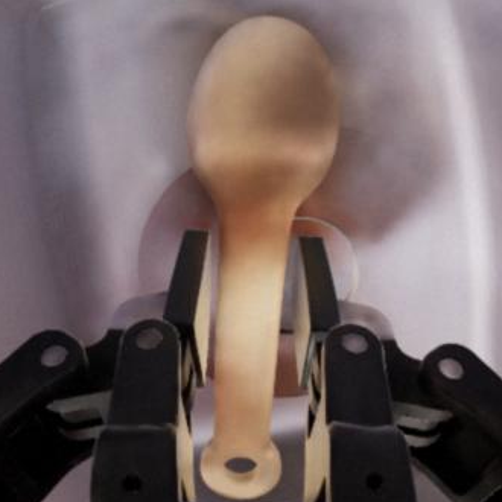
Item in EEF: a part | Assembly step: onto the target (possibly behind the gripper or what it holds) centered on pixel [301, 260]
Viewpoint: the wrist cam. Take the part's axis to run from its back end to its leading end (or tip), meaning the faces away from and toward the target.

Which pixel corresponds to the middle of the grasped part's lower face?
(243, 280)

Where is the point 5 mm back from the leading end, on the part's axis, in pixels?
(243, 284)

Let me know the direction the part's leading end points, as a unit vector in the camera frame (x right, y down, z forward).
[-0.10, -0.19, 0.98]

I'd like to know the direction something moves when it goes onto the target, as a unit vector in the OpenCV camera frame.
[-0.10, -0.20, 0.98]

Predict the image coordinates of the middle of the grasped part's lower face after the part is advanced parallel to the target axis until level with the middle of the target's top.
(243, 278)

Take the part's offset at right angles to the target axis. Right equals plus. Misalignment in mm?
-17.9 mm

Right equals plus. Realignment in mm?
17.9 mm

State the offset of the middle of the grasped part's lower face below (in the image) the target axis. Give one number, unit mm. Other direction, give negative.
5.2

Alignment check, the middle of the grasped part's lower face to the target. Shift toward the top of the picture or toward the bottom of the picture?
up

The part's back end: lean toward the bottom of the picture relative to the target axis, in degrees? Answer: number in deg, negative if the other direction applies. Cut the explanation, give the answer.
0
